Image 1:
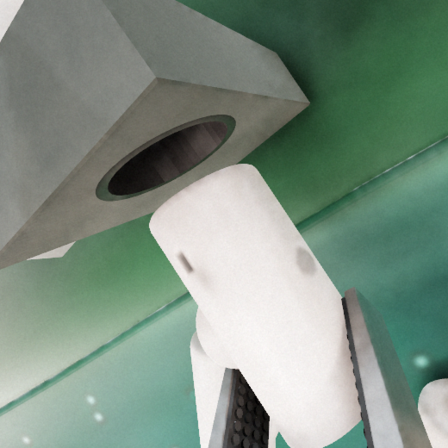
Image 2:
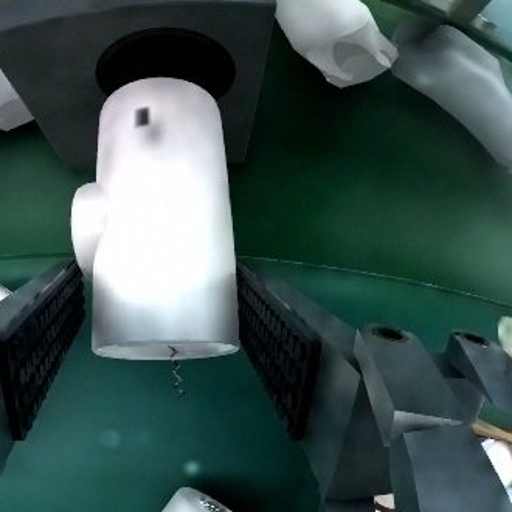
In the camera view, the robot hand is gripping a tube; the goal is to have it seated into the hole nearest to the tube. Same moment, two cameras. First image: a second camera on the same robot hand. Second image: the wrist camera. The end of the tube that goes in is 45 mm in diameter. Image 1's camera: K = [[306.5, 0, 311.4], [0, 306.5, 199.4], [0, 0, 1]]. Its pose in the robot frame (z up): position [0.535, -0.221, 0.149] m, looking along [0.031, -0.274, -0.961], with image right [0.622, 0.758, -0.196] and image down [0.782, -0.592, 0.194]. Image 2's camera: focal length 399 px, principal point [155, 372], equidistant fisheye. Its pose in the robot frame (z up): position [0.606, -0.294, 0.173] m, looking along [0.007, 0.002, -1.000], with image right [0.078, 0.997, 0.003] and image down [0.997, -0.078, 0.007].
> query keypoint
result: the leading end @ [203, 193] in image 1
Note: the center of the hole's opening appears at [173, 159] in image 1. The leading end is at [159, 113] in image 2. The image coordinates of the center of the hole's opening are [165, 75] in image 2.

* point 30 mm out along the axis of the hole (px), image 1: [221, 227]
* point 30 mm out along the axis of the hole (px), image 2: [167, 135]
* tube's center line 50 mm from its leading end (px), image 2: [163, 226]
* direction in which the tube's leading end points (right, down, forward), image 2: [-0.02, -1.00, 0.08]
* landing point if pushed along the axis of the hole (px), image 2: [159, 86]
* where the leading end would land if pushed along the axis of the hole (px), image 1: [180, 161]
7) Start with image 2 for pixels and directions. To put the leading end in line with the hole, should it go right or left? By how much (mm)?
right, 2.4 mm
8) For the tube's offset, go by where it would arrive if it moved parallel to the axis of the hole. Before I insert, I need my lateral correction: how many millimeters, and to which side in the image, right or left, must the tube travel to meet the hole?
2.4 mm, right
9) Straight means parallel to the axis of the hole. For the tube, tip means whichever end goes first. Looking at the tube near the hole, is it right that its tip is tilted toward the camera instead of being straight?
No
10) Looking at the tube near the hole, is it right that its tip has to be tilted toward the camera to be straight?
Yes
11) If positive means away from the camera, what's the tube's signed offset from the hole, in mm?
+6.7 mm
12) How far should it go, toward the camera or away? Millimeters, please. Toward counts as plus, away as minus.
+6.7 mm
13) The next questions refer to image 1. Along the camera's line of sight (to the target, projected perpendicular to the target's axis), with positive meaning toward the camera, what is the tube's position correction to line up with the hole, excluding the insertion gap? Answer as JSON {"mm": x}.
{"mm": 7.0}
